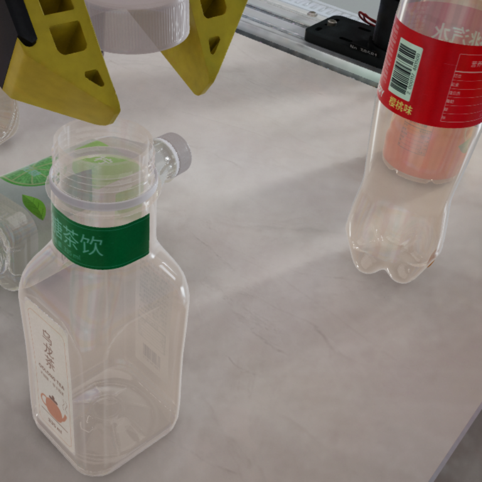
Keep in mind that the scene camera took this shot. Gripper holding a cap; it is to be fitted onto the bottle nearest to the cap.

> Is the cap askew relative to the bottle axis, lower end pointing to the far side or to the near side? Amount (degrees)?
far side, 2°

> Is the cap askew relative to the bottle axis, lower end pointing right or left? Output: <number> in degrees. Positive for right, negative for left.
4

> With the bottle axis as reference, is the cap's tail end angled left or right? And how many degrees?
left, 4°

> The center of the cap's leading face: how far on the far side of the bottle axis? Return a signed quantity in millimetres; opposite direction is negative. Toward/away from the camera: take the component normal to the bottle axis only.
18.2

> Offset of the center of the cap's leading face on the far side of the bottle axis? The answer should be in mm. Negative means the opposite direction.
18.2

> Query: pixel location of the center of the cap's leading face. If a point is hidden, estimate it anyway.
(132,29)

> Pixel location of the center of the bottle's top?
(103,139)

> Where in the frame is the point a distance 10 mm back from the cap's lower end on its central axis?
(131,2)

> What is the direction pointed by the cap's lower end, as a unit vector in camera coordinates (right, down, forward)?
[-0.05, 0.77, 0.63]

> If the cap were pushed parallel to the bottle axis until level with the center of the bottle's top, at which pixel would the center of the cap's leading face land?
(131,116)
